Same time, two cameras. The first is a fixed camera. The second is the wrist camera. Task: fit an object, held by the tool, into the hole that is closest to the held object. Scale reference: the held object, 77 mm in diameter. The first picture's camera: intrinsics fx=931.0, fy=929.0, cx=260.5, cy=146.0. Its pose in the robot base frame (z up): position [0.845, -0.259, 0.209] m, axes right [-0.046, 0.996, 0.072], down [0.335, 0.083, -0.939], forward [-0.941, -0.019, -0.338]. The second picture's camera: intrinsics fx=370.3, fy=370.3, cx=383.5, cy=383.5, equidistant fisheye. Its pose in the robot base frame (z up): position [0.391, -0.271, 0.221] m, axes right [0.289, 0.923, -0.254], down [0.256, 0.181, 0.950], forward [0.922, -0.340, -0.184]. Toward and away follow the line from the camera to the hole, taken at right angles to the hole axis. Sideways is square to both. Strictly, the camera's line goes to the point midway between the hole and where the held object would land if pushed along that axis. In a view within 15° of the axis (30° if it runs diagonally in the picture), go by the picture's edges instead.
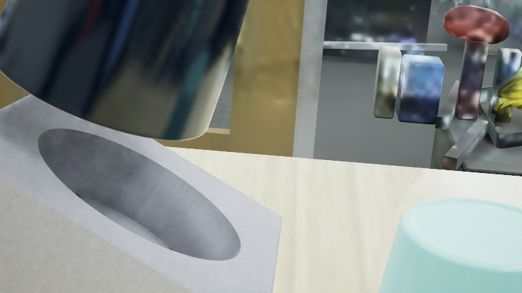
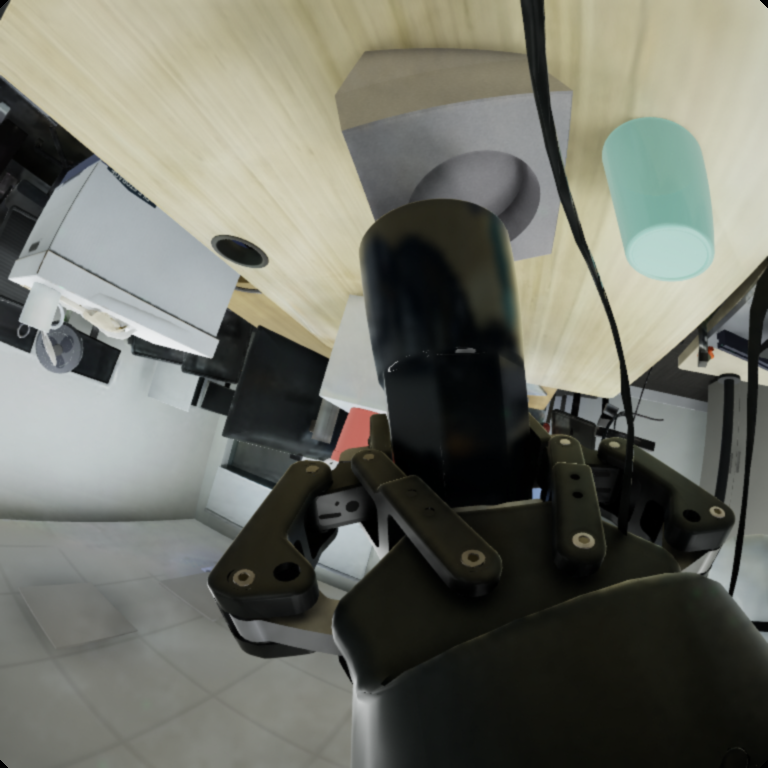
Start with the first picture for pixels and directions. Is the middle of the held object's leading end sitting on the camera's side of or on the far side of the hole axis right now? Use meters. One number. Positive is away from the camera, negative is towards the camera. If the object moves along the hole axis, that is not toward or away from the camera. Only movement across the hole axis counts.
0.0023
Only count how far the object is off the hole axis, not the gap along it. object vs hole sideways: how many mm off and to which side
30.0 mm, left
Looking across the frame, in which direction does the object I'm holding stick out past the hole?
To the left.
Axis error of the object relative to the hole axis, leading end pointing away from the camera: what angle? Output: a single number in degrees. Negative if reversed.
4
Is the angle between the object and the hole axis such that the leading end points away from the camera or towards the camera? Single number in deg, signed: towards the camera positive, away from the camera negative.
-4
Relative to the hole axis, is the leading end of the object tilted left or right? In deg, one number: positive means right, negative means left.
8
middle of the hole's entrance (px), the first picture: (142, 191)
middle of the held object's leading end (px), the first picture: (101, 86)
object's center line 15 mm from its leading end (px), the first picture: (116, 46)
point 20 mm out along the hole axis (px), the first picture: (171, 143)
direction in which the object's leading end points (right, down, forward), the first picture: [-0.39, 0.87, 0.29]
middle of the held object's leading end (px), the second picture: (434, 251)
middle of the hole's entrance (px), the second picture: (476, 209)
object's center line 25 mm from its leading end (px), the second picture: (440, 292)
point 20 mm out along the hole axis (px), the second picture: (488, 233)
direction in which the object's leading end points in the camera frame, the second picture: [-0.05, -0.95, 0.32]
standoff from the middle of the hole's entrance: 0.0243 m
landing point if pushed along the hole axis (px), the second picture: (424, 221)
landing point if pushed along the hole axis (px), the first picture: (66, 146)
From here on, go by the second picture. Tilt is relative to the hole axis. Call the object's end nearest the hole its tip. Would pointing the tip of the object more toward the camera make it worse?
Yes
